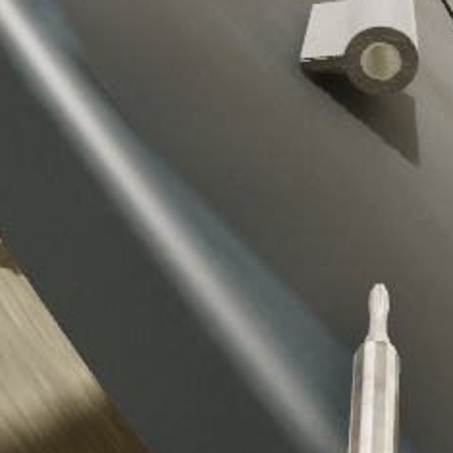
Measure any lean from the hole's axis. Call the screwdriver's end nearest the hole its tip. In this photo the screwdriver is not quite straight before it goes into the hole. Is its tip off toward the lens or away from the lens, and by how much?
Toward the lens, 12°
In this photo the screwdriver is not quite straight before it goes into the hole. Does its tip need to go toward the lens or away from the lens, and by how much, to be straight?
Away from the lens, 12°
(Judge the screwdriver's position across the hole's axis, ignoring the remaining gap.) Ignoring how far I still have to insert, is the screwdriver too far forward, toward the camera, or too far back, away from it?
It's too far back.
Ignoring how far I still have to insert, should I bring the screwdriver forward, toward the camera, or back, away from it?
I should bring it forward.
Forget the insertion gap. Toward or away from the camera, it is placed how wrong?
Too far away from the camera
